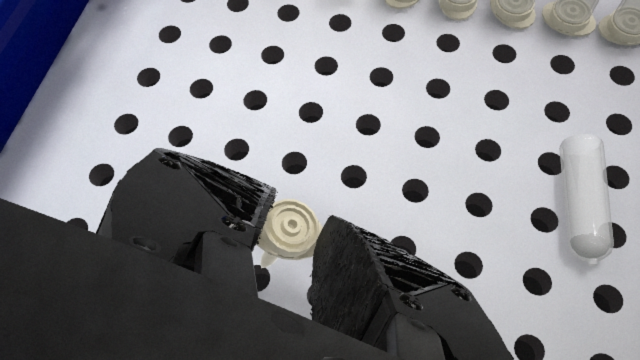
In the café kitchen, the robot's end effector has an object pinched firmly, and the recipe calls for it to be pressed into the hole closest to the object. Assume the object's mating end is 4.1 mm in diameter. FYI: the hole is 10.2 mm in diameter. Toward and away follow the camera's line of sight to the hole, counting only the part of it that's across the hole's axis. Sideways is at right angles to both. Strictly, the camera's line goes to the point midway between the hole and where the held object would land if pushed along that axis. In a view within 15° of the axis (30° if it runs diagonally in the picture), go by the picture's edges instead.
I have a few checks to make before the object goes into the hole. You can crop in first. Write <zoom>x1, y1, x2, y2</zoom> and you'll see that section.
<zoom>220, 220, 320, 320</zoom>
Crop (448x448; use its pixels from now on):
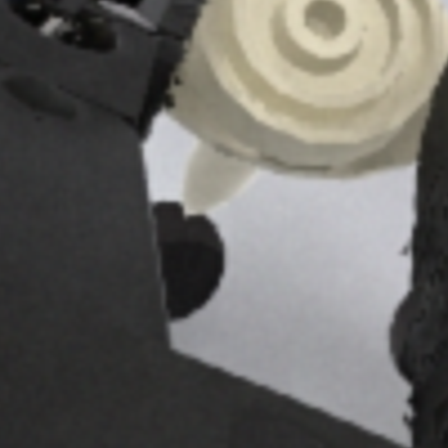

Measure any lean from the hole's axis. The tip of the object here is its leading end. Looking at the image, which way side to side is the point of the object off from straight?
Left

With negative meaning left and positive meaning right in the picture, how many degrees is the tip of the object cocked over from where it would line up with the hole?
-20°
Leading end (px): (185, 215)
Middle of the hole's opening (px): (162, 261)
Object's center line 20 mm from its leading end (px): (251, 122)
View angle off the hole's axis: 18°
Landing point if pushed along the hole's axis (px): (203, 257)
